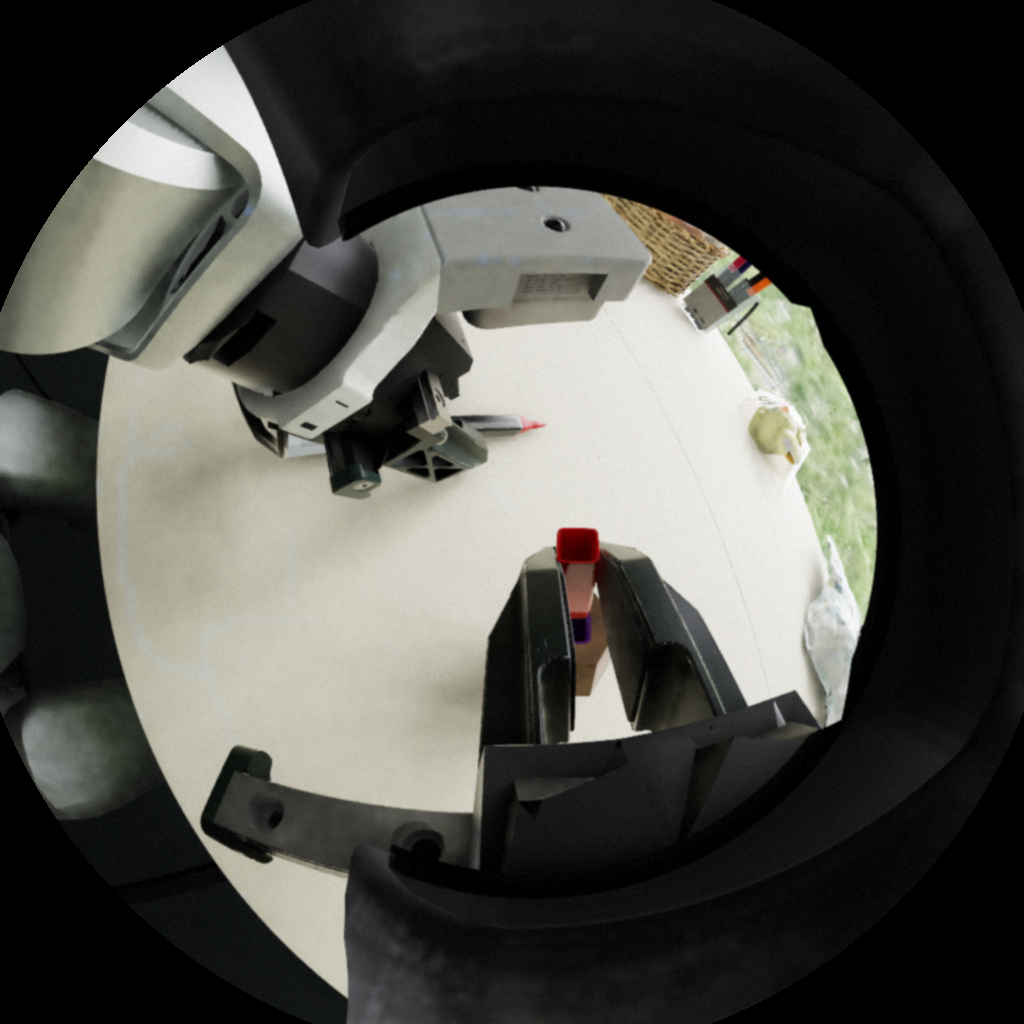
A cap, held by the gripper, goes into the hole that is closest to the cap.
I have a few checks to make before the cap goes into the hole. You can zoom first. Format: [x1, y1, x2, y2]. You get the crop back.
[480, 490, 690, 700]
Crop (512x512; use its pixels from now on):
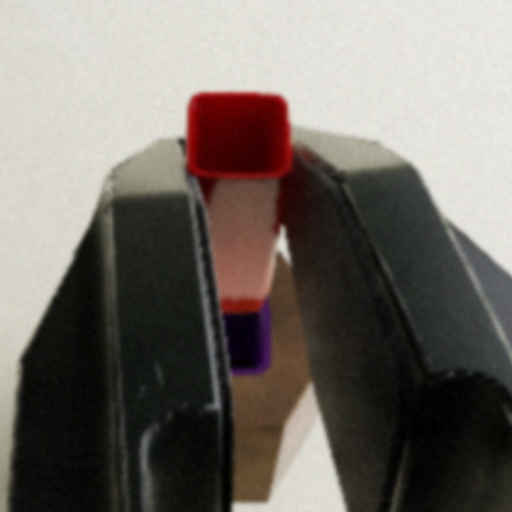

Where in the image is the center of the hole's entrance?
(222, 332)

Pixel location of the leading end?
(225, 281)

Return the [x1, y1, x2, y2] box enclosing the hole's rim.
[180, 297, 264, 369]

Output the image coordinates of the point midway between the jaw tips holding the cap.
(227, 149)

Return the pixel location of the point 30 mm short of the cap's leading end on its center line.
(236, 160)

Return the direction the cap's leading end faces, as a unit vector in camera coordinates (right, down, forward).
[0.10, 0.64, 0.76]

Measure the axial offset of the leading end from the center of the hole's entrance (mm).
18 mm

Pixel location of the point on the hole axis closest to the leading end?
(224, 270)

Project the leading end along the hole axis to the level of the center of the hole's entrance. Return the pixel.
(223, 343)

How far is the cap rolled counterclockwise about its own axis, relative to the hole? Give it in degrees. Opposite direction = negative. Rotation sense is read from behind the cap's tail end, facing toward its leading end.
-1

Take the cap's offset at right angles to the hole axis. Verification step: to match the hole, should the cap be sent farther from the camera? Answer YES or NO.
YES

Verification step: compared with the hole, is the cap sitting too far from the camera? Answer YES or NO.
NO

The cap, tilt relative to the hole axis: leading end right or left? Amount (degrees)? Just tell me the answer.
Left, 1°

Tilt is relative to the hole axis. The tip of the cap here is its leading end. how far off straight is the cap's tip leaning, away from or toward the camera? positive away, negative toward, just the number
+6°

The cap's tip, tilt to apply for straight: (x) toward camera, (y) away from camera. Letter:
x
